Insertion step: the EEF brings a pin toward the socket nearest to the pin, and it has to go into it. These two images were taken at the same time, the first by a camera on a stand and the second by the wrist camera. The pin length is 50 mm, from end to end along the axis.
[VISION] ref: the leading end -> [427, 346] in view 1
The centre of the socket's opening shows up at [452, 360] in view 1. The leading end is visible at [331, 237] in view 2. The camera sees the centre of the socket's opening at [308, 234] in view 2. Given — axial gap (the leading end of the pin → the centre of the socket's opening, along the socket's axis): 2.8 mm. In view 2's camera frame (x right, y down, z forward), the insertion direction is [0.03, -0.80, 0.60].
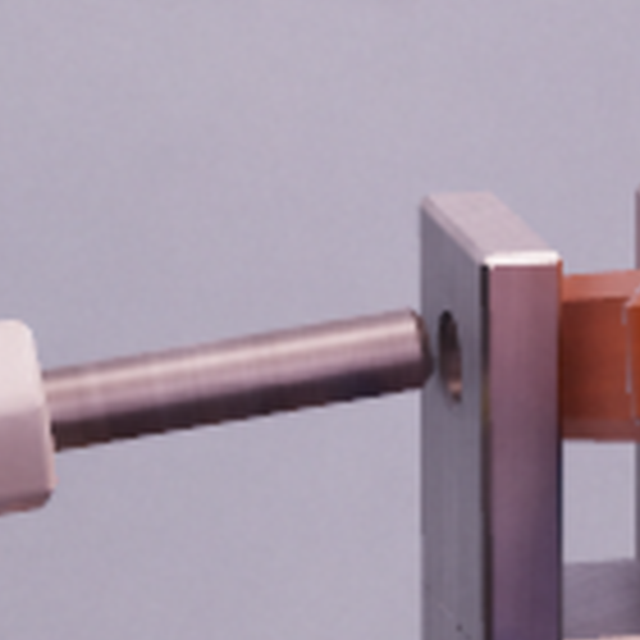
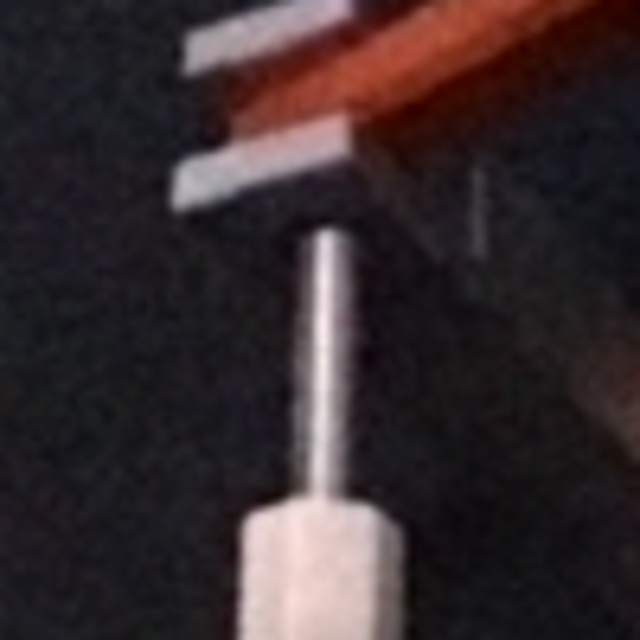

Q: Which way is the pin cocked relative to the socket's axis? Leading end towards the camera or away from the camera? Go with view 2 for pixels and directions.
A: Towards
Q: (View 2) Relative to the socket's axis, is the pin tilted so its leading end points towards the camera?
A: Yes
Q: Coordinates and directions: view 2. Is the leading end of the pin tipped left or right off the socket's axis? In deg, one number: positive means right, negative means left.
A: 0
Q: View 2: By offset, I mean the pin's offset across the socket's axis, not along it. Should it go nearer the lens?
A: No
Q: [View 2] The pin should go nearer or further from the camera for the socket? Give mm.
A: Further, 4.1 mm.
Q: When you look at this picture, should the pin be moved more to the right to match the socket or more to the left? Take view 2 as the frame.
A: left
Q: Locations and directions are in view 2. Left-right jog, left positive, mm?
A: 2.3 mm
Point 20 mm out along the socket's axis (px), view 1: [180, 379]
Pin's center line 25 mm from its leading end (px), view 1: [83, 404]
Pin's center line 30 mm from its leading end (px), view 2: [323, 542]
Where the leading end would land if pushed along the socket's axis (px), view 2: [332, 213]
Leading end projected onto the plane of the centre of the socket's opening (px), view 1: [465, 343]
